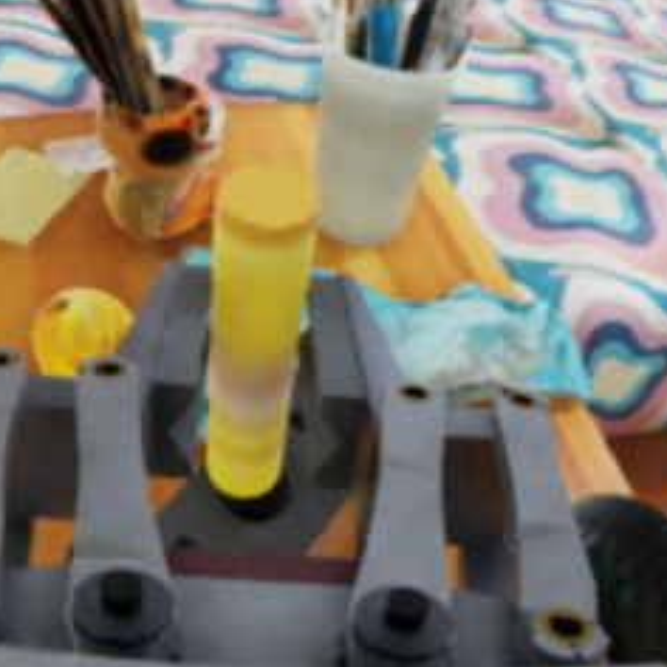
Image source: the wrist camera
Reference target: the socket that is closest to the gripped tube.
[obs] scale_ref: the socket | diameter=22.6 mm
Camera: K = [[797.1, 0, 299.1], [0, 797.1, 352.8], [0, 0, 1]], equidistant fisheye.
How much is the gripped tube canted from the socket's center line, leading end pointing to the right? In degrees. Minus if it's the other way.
1
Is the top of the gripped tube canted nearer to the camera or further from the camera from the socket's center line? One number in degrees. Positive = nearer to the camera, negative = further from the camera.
1
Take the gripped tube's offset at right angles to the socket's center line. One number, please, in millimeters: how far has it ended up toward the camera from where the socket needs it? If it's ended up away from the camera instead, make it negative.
-2.6 mm
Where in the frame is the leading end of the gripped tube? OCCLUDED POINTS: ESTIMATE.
(243, 467)
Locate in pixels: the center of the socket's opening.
(254, 490)
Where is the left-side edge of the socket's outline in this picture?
(218, 485)
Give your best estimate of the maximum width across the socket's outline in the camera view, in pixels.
73
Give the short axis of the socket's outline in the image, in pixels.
61
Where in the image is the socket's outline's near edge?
(250, 521)
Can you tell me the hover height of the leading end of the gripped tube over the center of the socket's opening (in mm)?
7.9
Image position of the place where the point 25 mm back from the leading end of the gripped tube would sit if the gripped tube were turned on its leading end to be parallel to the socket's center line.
(250, 417)
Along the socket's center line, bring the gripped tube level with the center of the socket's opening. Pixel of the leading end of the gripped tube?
(242, 481)
